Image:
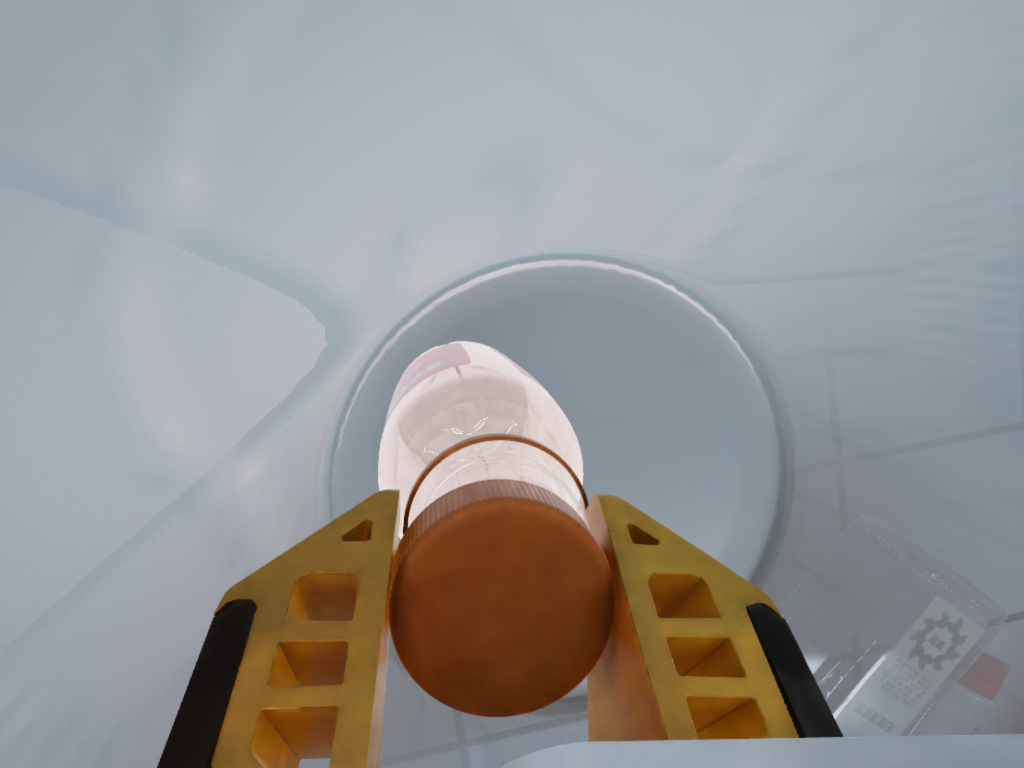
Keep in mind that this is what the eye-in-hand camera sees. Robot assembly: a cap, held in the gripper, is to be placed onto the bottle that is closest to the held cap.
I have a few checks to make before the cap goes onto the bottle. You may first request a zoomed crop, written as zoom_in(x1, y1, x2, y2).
zoom_in(280, 388, 660, 768)
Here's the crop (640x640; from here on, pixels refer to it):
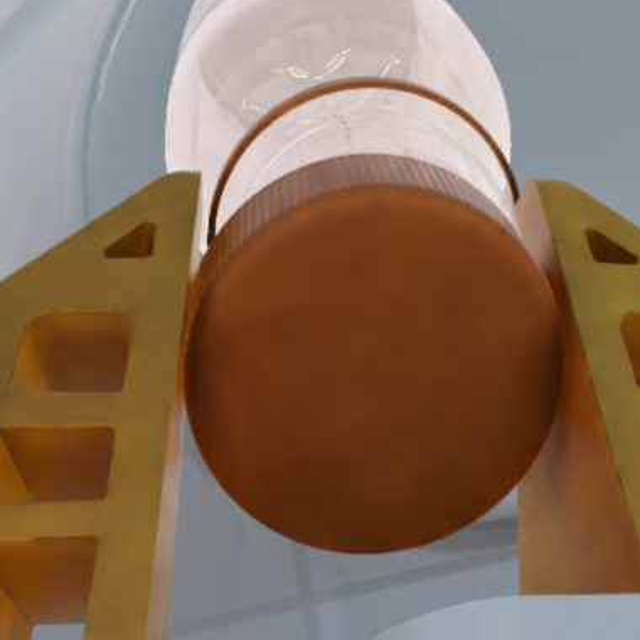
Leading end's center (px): (365, 326)
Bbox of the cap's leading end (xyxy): [186, 153, 539, 494]
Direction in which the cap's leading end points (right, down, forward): [-0.13, -0.11, 0.99]
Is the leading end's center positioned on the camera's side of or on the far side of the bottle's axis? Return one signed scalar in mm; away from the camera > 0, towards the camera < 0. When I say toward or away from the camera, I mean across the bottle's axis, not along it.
4
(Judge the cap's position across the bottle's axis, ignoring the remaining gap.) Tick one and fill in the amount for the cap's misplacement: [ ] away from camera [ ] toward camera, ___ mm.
Away from camera, 4 mm
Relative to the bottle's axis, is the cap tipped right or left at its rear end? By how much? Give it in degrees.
0 degrees
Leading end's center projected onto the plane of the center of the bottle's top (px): (362, 314)
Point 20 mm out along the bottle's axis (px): (402, 348)
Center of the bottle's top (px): (379, 273)
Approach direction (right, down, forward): [-0.12, -0.14, 0.98]
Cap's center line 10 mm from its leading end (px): (375, 363)
